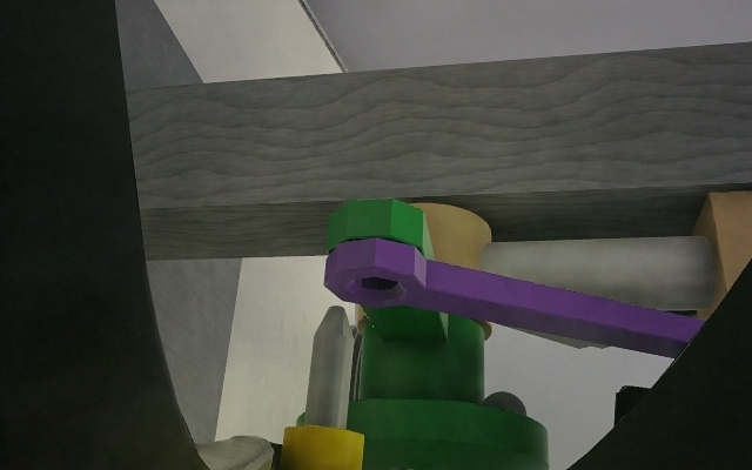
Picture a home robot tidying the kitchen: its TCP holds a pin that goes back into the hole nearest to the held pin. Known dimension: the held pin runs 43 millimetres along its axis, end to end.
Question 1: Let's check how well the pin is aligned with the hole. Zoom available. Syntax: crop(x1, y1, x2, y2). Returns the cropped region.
crop(200, 170, 500, 470)
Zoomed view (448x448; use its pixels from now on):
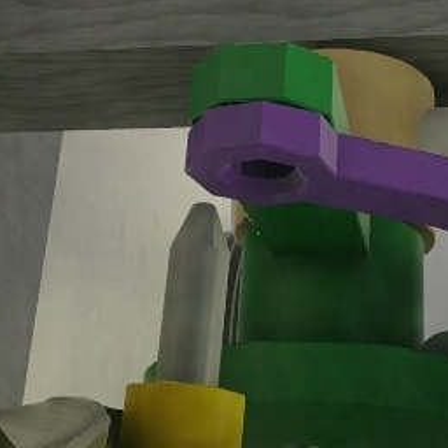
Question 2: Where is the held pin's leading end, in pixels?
(204, 204)
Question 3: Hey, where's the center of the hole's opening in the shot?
(262, 177)
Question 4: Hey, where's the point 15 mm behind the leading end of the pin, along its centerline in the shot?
(191, 329)
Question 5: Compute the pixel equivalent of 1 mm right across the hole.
8.1
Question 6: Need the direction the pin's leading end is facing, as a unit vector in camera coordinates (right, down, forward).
[0.08, -0.91, 0.42]
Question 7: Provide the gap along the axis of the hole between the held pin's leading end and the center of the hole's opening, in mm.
5.0 mm
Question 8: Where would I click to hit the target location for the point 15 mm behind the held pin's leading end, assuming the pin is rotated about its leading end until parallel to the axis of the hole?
(193, 329)
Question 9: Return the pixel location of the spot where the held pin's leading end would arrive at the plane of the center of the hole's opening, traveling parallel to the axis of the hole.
(207, 165)
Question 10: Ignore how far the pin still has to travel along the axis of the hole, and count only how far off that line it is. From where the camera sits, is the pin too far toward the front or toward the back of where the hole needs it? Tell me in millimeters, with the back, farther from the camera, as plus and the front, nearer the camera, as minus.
-2.4 mm
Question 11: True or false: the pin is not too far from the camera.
True
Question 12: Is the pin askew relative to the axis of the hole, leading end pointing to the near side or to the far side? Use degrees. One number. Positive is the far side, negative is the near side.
-1
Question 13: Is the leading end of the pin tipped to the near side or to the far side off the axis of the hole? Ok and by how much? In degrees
near side, 1°
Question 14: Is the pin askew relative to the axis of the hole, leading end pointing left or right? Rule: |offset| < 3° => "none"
none
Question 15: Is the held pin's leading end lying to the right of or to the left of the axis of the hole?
left
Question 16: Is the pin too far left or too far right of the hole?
left
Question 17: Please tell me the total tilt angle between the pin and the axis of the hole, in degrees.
2°
